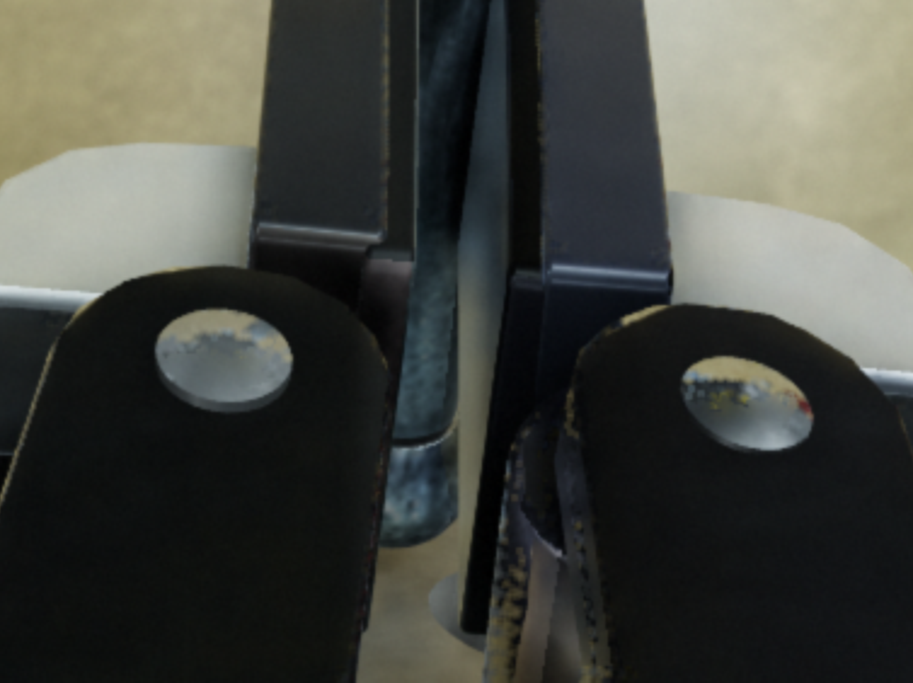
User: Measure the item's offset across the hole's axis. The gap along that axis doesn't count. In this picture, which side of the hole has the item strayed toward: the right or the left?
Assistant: It has strayed toward the left.

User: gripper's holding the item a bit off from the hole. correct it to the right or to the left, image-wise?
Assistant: to the right

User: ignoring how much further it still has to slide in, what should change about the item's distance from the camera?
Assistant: make it closer

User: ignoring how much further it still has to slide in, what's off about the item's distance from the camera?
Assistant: it's too far

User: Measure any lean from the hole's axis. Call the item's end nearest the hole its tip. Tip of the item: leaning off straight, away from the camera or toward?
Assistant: Away

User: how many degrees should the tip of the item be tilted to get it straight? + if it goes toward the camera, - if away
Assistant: +16°
